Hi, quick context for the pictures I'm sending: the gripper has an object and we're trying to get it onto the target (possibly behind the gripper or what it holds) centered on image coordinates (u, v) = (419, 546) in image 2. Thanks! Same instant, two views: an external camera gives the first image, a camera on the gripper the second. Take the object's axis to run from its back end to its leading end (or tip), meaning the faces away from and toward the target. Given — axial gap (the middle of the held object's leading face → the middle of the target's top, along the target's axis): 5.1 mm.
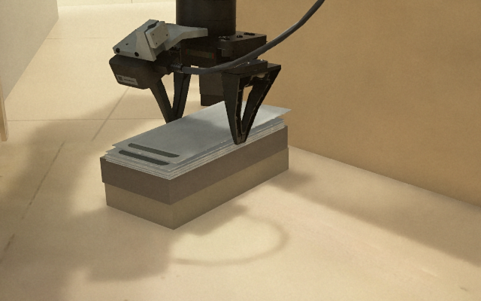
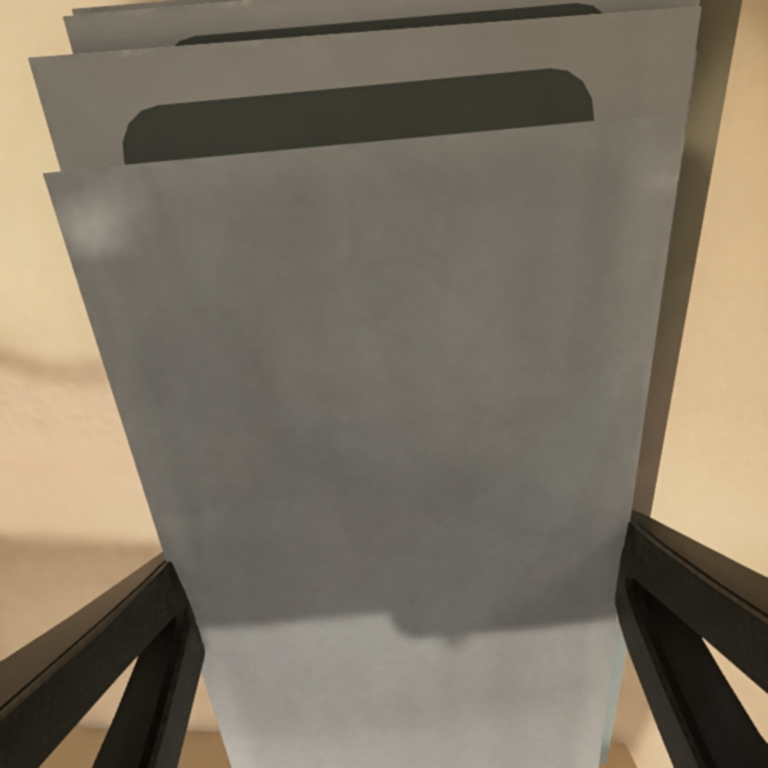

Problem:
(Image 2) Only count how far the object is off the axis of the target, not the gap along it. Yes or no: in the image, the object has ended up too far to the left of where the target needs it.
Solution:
Yes
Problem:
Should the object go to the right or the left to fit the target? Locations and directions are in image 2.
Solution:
It should go to the right.
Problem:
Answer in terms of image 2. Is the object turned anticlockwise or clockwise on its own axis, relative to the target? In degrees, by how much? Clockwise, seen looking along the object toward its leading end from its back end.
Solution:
0°
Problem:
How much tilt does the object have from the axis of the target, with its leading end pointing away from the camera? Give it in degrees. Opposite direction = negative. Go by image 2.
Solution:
1
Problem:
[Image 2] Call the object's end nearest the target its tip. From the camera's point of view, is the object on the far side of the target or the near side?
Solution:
The far side
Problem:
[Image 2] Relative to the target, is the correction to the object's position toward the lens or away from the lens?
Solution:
Toward the lens
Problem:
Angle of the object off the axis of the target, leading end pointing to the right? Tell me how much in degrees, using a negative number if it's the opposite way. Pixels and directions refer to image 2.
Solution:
0
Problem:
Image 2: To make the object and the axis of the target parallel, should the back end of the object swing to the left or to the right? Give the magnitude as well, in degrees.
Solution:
0°
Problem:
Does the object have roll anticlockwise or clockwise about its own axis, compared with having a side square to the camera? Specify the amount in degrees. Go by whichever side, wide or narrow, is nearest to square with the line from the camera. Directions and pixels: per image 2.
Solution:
1° clockwise
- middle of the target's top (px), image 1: [201, 132]
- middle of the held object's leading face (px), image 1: [206, 127]
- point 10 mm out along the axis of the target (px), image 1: [200, 123]
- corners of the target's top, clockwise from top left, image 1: [107, 149], [223, 105], [285, 118], [172, 167]
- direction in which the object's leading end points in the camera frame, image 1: [0.04, 0.93, 0.36]
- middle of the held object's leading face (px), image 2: [405, 584]
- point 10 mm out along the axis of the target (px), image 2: [424, 585]
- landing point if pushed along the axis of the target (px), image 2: [403, 564]
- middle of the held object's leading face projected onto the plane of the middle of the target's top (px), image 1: [206, 132]
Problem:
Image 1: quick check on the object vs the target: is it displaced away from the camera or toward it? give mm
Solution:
away from the camera, 0.9 mm
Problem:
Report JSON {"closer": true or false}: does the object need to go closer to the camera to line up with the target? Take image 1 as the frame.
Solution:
{"closer": true}
